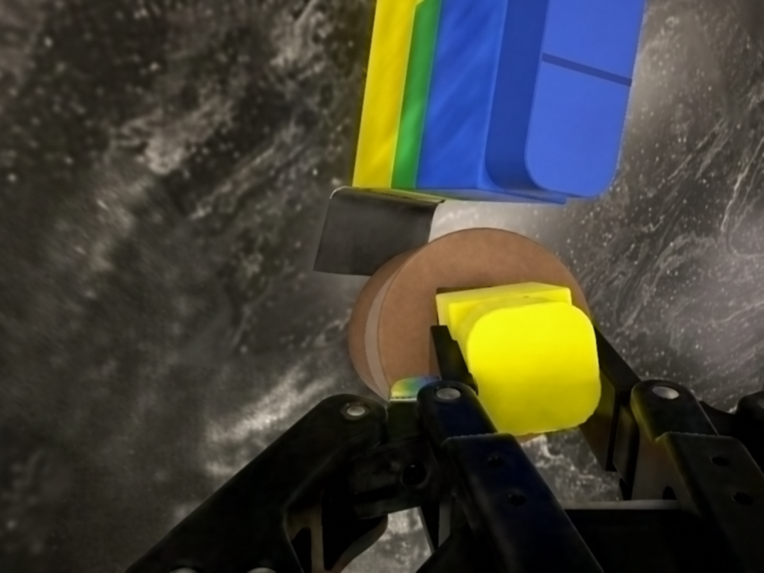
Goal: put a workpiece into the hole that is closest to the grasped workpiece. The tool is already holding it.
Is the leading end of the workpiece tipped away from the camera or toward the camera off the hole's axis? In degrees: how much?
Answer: 6.8 deg away
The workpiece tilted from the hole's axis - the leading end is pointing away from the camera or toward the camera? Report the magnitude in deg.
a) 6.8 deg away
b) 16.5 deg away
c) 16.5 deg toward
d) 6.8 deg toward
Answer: a
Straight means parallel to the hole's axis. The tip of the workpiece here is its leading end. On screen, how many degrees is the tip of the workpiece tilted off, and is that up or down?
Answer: 8.2°, up
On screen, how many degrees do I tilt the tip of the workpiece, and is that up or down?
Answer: 8.2°, down
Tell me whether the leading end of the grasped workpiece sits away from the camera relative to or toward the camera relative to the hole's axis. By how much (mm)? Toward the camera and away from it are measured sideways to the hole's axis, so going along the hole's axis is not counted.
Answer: 0.3 mm toward
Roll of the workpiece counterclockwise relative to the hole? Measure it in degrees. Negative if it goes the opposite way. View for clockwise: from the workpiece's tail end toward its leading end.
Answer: +6.3
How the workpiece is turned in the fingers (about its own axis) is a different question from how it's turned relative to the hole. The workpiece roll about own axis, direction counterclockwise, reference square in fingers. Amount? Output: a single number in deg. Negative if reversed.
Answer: +7.3
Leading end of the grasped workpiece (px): (490, 337)
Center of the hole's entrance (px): (487, 336)
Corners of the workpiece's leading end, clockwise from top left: (435, 294), (534, 281), (545, 379), (447, 392)
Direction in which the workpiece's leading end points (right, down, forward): [0.00, -0.05, 1.00]
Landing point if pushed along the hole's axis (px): (486, 337)
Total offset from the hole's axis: 0.4 mm
